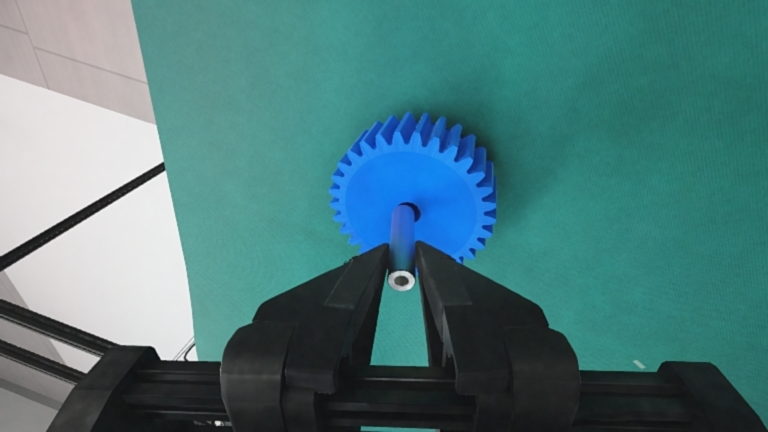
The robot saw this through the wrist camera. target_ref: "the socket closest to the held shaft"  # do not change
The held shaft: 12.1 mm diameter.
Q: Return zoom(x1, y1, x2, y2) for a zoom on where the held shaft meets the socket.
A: zoom(320, 160, 440, 280)
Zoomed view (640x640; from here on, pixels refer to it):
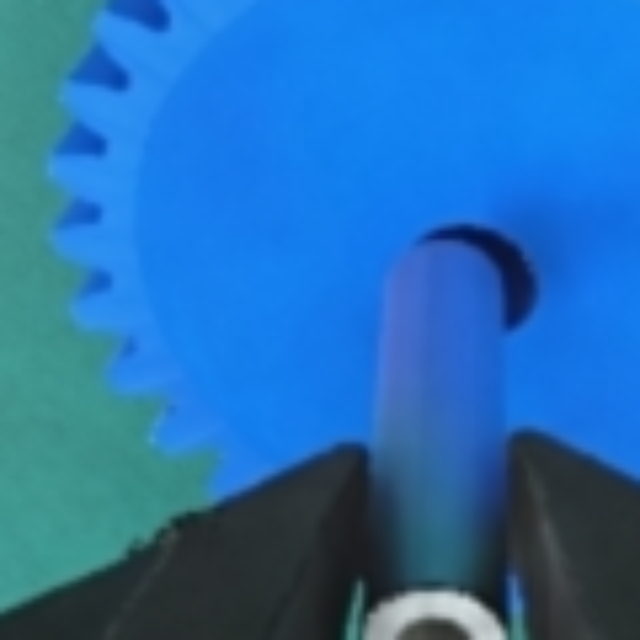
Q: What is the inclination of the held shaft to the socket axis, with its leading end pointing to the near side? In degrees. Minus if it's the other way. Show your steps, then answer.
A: Leading end at [444, 288]
50 mm back along its center line: [435, 617]
If it were straight, that would be at [319, 627]
The difference has a component of 41.1 px to the near side
At about 8.64 px/mm, that's 41.1 / 8.64 = 4.8 mm
Its back end leans asin(4.8 / 50) = 6° that way, so its leading end points to the far side
Final answer: -6
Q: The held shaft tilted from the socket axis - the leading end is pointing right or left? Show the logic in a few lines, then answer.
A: Leading end at [444, 288]
50 mm back along its center line: [435, 617]
If it were straight, that would be at [319, 627]
The difference has a component of 105.2 px right
At about 12.4 px/mm, that's 105.2 / 12.4 = 8.5 mm
Its back end leans asin(8.5 / 50) = 10° that way, so its leading end points left
Final answer: left
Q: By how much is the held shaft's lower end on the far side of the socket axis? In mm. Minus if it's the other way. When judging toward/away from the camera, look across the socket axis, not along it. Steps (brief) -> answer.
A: Leading end at [444, 288], socket at [470, 283]
Gap along the axis ≈ 9.3 mm
Pushed straight in, it lands at [461, 240]
Its miss has a component of 37.8 px to the near side
Scale that way ≈ 7.62 px/mm
Offset = 37.8 / 7.62 = 5.0 mm
Final answer: -5.0
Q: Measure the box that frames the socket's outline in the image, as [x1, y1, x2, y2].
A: [407, 228, 533, 335]
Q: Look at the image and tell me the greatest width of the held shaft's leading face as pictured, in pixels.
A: 118 px
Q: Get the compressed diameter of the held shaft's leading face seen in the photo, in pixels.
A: 99 px
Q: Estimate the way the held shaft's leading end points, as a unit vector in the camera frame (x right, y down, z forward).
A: [0.06, -0.53, 0.84]
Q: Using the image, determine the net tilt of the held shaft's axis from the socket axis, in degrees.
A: 11°
